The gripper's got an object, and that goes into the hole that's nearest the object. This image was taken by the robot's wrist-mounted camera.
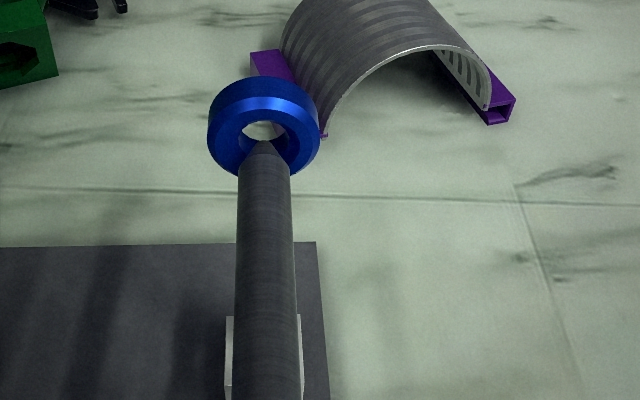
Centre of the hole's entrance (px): (264, 147)
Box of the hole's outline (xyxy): [230, 122, 297, 170]
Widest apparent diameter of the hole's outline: 67 px
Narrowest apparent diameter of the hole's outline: 49 px
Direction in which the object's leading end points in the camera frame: [-0.07, -0.73, 0.68]

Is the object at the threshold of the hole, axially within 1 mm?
Yes
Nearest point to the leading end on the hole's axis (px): (264, 148)
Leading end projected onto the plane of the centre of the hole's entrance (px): (263, 145)
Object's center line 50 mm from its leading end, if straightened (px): (267, 325)

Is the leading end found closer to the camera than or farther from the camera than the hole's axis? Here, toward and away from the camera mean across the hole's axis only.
Closer

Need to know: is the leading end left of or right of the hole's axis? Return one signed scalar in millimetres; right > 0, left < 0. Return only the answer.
0
